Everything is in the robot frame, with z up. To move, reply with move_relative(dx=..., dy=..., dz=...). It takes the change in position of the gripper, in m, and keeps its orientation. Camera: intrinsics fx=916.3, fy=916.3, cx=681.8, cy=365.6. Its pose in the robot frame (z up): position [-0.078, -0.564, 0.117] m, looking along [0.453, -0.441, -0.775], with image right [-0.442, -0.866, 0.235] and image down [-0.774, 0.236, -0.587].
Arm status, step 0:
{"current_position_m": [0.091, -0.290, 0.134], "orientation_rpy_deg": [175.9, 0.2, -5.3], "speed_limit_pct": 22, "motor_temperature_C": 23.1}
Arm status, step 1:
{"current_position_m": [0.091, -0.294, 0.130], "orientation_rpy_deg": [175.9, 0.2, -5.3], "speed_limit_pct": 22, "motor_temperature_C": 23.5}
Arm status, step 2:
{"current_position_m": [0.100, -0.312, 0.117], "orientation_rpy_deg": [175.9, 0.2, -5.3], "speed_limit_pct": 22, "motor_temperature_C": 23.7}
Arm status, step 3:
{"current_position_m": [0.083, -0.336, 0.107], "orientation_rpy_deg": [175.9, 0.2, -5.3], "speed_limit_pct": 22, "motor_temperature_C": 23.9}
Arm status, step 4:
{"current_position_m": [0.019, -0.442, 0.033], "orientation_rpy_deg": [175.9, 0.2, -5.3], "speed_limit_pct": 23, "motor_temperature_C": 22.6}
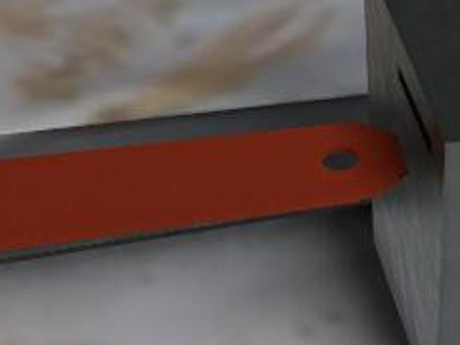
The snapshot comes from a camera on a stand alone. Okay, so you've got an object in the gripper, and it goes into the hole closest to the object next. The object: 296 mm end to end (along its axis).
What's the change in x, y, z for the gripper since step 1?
[-0.072, -0.148, -0.097]

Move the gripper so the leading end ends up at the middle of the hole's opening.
move_relative(dx=0.001, dy=-0.002, dz=0.005)

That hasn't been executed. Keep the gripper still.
move_relative(dx=0.000, dy=0.000, dz=0.000)
